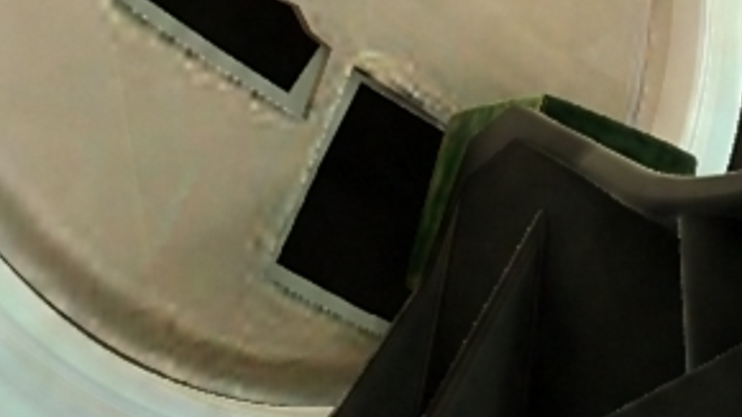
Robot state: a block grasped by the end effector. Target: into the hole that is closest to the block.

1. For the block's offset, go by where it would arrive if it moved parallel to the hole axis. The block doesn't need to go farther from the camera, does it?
No, it doesn't.
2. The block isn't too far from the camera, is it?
Yes, it is.
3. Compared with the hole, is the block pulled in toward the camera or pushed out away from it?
Pushed out
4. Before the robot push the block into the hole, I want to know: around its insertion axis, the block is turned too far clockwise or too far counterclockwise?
Too far counterclockwise
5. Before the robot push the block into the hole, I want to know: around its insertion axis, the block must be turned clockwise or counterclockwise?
Clockwise
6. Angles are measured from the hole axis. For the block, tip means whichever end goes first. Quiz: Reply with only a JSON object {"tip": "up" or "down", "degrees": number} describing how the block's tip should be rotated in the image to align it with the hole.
{"tip": "up", "degrees": 3}
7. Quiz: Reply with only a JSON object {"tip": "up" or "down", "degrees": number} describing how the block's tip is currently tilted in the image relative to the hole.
{"tip": "down", "degrees": 3}
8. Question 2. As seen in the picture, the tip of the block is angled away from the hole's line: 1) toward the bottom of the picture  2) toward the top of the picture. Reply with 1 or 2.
1
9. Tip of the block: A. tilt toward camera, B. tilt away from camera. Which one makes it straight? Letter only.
A
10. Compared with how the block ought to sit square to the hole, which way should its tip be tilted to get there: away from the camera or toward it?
Toward it
